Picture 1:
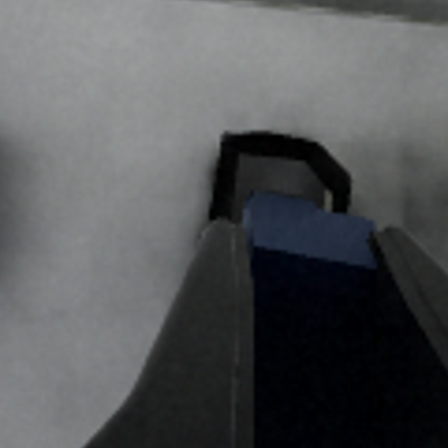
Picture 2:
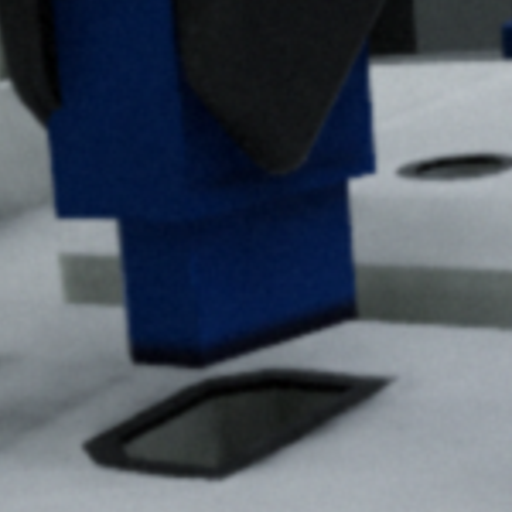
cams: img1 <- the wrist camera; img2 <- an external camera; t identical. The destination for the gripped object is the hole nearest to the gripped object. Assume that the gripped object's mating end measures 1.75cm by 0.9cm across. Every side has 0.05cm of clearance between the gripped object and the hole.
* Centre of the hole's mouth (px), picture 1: (277, 251)
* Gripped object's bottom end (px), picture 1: (280, 284)
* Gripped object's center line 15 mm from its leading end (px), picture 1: (291, 341)
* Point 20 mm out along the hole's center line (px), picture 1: (287, 304)
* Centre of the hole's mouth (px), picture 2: (225, 418)
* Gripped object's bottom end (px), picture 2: (230, 339)
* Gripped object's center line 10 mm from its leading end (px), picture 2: (218, 197)
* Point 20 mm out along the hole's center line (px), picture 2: (196, 135)
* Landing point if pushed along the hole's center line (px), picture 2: (237, 410)
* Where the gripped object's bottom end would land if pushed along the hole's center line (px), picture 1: (278, 271)
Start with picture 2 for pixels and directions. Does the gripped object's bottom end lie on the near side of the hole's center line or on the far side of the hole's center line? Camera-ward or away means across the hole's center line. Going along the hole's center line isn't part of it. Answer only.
Far side
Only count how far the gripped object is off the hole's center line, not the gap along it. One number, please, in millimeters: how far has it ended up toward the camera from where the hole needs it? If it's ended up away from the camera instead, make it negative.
-1.7 mm
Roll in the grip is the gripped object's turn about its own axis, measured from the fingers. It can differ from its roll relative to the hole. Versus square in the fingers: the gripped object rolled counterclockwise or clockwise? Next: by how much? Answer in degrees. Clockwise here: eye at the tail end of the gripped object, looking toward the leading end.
8.1° clockwise
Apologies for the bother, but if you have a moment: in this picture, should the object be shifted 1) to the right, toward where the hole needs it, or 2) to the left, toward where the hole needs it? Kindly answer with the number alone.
2
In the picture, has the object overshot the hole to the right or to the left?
It has overshot to the right.
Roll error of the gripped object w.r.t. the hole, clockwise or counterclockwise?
Clockwise
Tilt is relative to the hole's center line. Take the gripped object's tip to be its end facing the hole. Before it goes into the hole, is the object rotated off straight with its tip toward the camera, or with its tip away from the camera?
It's rotated with its tip toward the camera.
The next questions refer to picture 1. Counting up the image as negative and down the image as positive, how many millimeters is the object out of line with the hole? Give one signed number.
+1.9 mm
